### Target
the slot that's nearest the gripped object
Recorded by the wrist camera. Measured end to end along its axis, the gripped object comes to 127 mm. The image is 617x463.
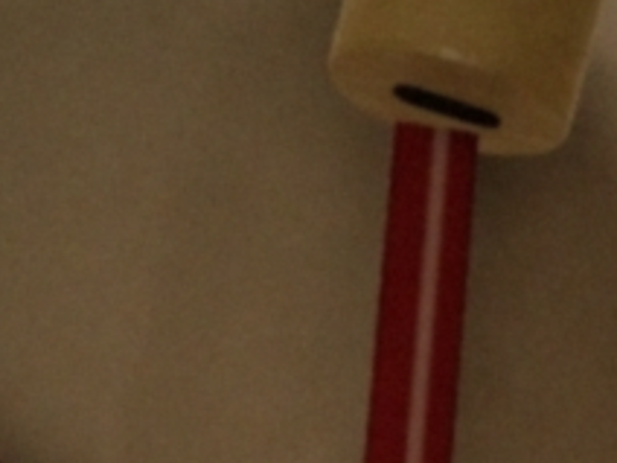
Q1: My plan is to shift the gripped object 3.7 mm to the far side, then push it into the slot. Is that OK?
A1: No. Tilt the gripped object's tail end 10° left and 8° to the far side, pivoting on its leading end. Then make that move, and slide it straight in.
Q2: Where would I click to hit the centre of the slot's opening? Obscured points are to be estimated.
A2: (447, 106)
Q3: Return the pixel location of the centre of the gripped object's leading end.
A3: (436, 131)
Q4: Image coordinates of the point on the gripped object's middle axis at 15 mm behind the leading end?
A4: (418, 339)
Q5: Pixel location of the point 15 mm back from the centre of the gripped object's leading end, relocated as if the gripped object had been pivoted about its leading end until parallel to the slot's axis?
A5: (381, 338)
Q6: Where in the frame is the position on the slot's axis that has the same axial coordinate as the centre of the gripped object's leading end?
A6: (436, 147)
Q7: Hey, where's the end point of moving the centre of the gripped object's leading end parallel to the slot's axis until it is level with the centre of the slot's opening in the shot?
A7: (447, 88)
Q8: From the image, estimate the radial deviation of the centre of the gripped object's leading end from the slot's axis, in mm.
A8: 3.7
